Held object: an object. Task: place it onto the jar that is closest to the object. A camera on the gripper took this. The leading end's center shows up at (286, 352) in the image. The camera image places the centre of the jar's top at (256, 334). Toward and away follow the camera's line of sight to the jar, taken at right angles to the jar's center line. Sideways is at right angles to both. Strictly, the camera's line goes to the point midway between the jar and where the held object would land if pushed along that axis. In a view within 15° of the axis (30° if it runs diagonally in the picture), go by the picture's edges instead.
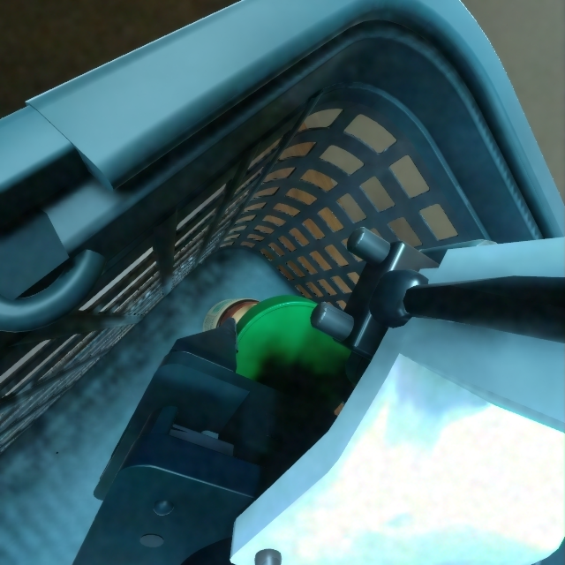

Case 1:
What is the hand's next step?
Tilt the object's tail end 14° up in the image and 12° away from the camera, pivoting on its leading end. Shift the object 5 mm up in the image and 15 mm away from the camera. Then guide it straight on.
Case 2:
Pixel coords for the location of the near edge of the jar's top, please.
(225, 324)
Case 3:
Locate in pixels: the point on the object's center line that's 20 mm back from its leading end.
(294, 366)
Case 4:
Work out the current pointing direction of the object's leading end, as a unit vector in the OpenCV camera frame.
[-0.20, -0.07, 0.98]
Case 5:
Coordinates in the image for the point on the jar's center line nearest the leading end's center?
(309, 350)
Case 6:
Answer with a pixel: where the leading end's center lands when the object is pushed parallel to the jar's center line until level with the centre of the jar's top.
(239, 335)
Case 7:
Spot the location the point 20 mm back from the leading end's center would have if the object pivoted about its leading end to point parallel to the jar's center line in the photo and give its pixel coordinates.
(305, 359)
